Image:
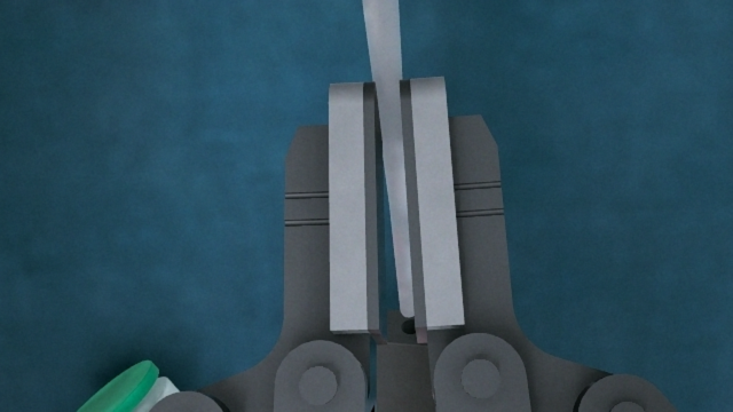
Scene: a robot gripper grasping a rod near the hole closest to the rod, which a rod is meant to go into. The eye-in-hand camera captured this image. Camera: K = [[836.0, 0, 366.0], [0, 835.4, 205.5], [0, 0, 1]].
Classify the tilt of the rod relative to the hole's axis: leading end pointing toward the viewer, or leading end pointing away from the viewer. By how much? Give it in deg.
away, 24°

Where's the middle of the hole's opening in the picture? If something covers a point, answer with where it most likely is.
[411, 326]

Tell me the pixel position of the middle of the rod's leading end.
[408, 310]

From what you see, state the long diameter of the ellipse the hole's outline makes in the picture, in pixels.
20 px

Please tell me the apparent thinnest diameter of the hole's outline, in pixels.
15 px

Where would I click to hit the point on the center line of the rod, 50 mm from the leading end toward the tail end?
[401, 226]

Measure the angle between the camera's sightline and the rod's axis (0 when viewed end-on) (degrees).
20°

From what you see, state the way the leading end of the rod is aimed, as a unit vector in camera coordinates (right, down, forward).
[0.08, 0.46, 0.88]

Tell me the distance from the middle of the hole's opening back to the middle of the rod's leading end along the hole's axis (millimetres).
6.7 mm

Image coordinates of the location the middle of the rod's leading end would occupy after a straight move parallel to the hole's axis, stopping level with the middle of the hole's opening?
[410, 328]

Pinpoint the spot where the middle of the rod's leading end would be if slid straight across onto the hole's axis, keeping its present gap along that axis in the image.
[409, 309]
